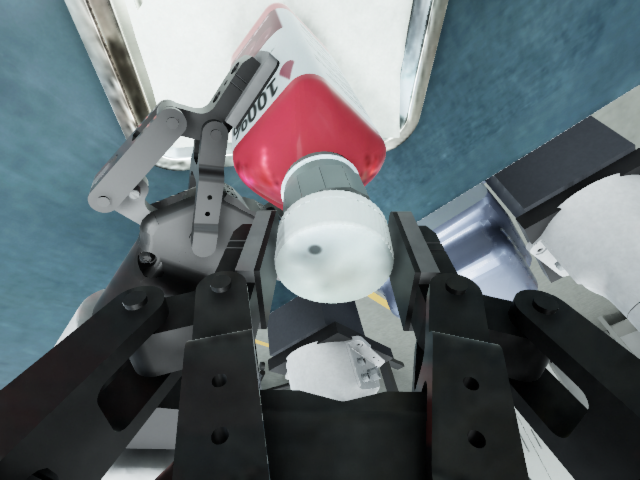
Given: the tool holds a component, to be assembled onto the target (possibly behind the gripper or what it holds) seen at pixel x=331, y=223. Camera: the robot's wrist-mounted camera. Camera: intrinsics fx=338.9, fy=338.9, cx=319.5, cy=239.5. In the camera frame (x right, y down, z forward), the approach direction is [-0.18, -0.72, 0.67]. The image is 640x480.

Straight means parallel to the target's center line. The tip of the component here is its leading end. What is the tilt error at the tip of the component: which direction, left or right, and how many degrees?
Right, 9°
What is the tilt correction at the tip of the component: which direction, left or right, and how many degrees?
Left, 9°
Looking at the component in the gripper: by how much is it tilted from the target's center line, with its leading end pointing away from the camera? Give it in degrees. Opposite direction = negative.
6
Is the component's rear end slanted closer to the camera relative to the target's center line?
yes
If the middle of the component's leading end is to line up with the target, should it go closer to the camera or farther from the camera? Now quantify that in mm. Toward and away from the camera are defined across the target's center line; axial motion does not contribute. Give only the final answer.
0 mm
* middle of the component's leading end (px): (332,234)
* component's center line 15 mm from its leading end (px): (333,263)
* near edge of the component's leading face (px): (320,189)
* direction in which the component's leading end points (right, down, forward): [0.00, -0.68, 0.73]
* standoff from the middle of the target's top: 6 mm
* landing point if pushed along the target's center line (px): (329,223)
